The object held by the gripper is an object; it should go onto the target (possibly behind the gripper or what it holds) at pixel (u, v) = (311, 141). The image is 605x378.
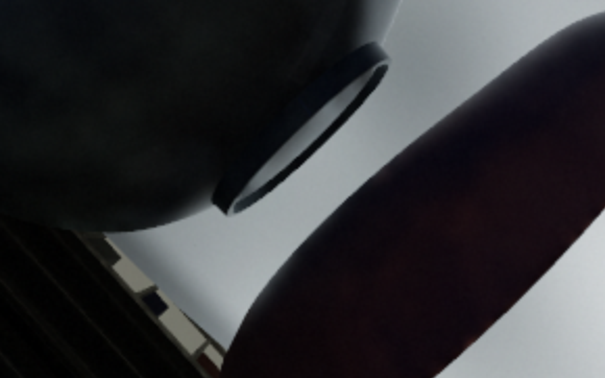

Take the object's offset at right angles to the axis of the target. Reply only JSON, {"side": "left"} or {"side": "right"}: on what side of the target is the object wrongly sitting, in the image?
{"side": "right"}
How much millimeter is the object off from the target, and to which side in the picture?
3 mm to the right
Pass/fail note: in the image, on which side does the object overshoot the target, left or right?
Right
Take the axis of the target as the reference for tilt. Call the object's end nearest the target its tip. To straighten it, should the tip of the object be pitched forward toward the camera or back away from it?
The tip should be pitched forward toward the camera.
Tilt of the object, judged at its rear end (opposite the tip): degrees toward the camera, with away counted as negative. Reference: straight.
9°
